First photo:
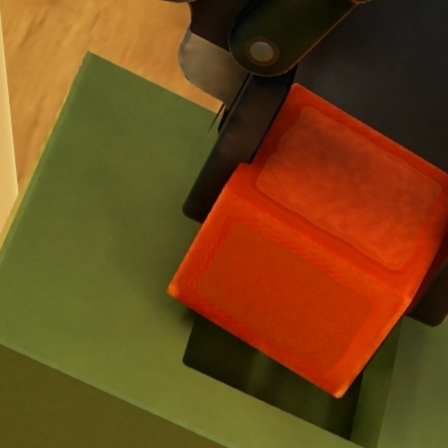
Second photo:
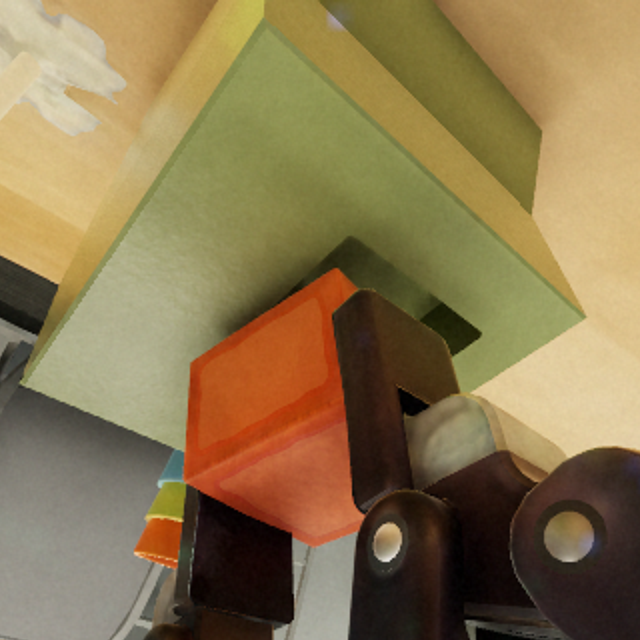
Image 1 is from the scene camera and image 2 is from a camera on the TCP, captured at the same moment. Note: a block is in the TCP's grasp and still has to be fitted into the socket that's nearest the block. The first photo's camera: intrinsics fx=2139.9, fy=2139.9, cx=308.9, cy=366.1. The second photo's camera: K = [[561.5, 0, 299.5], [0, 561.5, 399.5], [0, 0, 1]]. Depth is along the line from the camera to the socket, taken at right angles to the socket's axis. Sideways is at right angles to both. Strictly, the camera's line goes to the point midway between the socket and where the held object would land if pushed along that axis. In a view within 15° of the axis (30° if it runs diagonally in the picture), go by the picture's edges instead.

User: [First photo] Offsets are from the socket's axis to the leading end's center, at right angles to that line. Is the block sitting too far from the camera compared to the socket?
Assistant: Yes
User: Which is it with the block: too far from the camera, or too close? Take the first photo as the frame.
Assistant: Too far from the camera, 4.2 mm.
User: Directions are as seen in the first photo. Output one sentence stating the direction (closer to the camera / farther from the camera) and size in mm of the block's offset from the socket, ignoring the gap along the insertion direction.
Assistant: The block is 4.2 mm farther from the camera.
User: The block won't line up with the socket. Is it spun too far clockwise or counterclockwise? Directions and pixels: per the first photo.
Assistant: It's spun 10° too far clockwise.
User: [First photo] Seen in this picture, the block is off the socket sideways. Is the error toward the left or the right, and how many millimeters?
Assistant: Toward the left, 6.4 mm
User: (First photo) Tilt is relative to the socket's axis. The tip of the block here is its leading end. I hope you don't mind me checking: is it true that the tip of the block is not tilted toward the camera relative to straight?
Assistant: Yes
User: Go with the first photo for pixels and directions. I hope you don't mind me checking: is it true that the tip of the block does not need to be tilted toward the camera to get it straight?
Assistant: No
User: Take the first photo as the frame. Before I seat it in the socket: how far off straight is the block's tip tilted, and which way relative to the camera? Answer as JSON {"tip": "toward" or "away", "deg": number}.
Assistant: {"tip": "away", "deg": 3}
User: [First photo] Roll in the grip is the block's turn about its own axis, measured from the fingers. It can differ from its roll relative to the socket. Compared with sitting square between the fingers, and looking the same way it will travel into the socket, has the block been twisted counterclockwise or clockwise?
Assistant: clockwise
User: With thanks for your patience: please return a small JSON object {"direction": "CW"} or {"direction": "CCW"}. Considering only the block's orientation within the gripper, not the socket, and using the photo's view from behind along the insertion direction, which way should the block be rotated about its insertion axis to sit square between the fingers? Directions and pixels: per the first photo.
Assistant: {"direction": "CCW"}
